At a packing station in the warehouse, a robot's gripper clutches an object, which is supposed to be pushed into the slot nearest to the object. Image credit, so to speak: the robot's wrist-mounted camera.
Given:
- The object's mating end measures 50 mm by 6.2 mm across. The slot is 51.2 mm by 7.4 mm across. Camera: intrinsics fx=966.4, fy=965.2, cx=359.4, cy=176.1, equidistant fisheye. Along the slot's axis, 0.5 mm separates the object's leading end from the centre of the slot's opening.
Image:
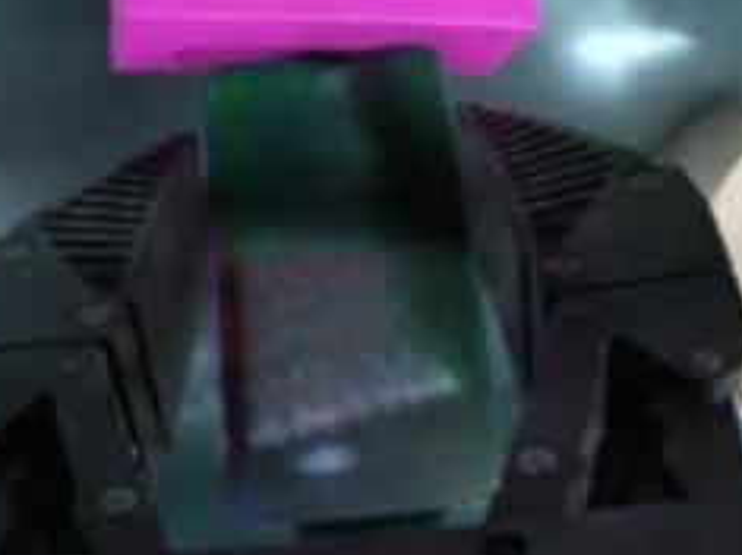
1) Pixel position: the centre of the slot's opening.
(298, 56)

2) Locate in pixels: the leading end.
(321, 60)

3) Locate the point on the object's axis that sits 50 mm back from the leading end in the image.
(344, 287)

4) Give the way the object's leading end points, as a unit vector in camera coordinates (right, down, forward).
[-0.10, -0.91, 0.40]

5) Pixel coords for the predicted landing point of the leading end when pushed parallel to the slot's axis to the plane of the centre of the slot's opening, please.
(321, 58)

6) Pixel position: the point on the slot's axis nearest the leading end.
(298, 58)

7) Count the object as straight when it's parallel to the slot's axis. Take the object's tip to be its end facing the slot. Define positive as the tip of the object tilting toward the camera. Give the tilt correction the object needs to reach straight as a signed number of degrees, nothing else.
8

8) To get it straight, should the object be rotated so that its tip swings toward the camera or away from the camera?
Toward the camera

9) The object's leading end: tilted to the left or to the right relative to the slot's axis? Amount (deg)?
0 degrees

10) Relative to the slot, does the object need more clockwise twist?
Yes.

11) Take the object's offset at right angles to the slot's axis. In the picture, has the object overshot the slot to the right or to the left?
It has overshot to the right.

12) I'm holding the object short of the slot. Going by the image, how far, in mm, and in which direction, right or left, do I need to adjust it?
4.7 mm, left

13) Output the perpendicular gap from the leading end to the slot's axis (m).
0.0053 m
